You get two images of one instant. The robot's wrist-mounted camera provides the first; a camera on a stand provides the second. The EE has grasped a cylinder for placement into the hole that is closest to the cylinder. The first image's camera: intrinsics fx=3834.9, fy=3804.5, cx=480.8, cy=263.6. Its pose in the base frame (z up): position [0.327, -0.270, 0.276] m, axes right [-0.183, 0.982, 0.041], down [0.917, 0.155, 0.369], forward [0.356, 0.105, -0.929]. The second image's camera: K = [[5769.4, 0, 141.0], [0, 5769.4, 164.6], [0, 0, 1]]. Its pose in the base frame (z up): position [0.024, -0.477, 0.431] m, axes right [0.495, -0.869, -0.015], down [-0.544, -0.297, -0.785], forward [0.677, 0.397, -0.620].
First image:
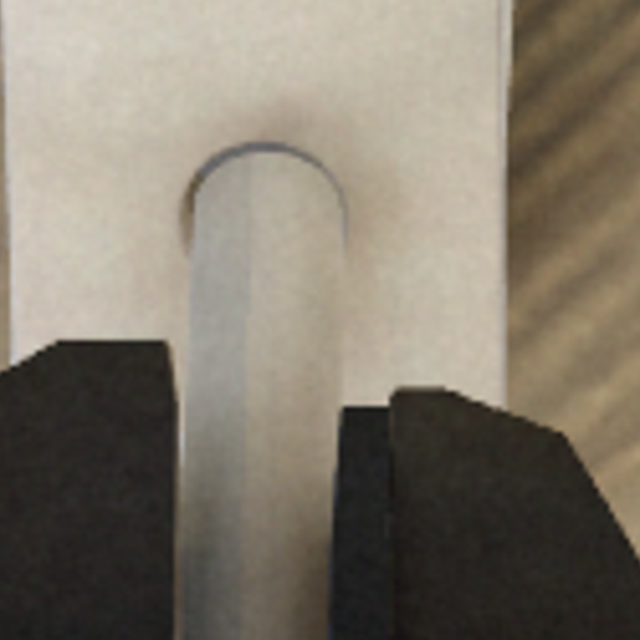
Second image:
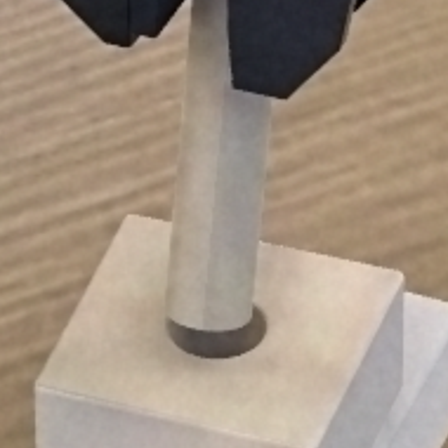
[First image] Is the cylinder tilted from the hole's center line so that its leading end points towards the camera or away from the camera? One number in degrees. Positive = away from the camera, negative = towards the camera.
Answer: -15.0

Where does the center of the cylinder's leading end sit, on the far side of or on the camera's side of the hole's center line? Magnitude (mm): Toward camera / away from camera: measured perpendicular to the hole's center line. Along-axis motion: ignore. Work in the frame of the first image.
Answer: 1.6 mm to the camera's side

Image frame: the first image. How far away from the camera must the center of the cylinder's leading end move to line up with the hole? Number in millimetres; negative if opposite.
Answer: 1.6

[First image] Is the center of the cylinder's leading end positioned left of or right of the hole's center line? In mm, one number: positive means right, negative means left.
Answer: 0.3
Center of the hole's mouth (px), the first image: (262, 219)
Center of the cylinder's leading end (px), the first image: (268, 211)
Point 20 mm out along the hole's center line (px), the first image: (257, 347)
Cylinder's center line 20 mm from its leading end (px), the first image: (262, 421)
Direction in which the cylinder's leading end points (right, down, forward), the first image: [-0.03, -0.60, 0.80]
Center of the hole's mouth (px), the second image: (217, 325)
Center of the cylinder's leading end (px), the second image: (208, 312)
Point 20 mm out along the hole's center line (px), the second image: (215, 168)
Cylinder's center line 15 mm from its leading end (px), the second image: (220, 175)
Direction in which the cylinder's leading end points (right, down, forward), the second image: [-0.08, 0.91, 0.41]
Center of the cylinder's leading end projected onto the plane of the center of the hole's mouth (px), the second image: (208, 334)
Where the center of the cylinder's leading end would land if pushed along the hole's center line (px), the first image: (268, 194)

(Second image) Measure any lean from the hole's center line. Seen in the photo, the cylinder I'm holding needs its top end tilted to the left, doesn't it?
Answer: Yes
